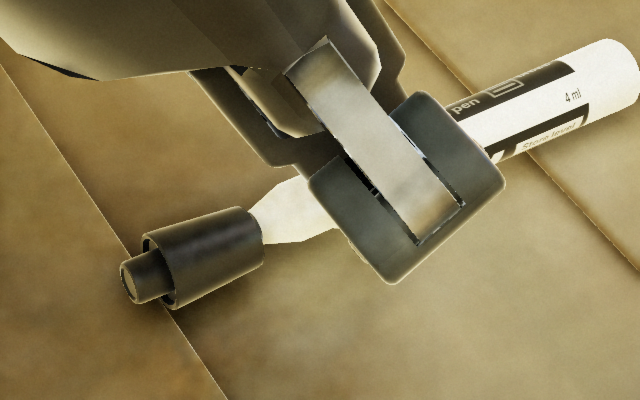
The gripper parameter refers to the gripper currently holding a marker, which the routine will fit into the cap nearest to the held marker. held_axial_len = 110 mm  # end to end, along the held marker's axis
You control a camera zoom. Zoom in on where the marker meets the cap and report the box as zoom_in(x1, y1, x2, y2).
zoom_in(210, 180, 340, 310)
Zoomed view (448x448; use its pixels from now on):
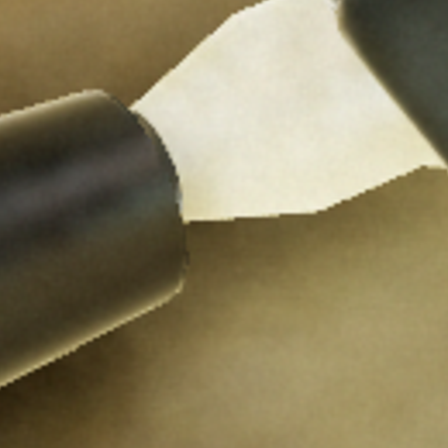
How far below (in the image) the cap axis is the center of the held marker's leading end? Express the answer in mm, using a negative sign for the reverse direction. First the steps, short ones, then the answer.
Leading end at (151, 166), cap at (128, 194)
Gap along the axis ≈ 1.7 mm
Pushed straight in, it lands at (129, 175)
Its miss has a component of 17.7 px toward the top of the picture
Scale that way ≈ 15.04 px/mm
Offset = 17.7 / 15.04 = 1.2 mm
Final answer: -1.2
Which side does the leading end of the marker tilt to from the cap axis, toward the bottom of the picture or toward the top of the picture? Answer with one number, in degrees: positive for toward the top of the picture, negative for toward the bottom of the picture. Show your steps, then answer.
Leading end at (151, 166)
10 mm back along its center line: (278, 111)
If it were straight, that would be at (280, 114)
The difference has a component of 3.5 px toward the top of the picture
At about 14.87 px/mm, that's 3.5 / 14.87 = 0.2 mm
Its back end leans asin(0.2 / 10) = 1° that way, so its leading end points toward the bottom of the picture
Final answer: -1
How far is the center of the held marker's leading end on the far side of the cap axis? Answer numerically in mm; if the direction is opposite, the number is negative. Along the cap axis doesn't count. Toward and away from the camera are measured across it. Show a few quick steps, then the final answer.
Leading end at (151, 166), cap at (128, 194)
Gap along the axis ≈ 1.7 mm
Pushed straight in, it lands at (129, 175)
Its miss has a component of 7.8 px nearer to the camera
Scale that way ≈ 5.3 px/mm
Offset = 7.8 / 5.3 = 1.5 mm
Final answer: -1.5
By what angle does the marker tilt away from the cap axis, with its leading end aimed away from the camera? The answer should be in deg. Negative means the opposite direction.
-1
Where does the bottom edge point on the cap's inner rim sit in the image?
(169, 295)
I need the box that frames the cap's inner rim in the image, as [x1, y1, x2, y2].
[76, 93, 181, 295]
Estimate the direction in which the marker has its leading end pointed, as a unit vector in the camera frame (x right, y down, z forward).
[-0.84, 0.36, -0.41]
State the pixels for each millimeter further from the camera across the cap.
5.3
